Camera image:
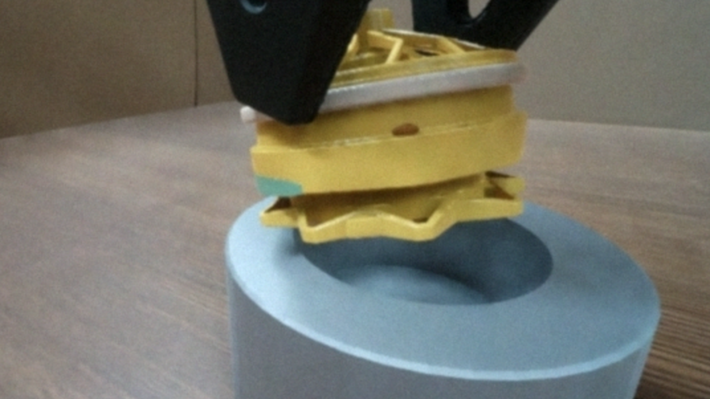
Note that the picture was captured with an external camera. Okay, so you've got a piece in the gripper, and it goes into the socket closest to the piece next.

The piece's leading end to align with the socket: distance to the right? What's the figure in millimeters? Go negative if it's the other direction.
5.8

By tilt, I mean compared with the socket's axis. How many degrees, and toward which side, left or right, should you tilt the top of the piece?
10.1 degrees, right

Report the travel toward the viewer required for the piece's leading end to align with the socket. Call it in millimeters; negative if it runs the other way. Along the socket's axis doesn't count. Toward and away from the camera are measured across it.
-7.2

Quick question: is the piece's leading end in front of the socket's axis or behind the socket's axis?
in front

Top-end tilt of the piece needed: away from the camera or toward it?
The top end needs tilting 6.8° toward the camera.

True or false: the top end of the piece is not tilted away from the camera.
False

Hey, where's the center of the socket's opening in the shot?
(411, 233)

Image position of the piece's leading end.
(384, 204)

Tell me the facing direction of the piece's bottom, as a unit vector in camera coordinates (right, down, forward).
[0.15, 0.98, 0.15]

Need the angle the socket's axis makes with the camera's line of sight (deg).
65.4 degrees

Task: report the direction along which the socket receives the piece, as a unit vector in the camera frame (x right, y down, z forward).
[0.02, 0.95, 0.31]

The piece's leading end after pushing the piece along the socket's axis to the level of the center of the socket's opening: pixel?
(381, 244)
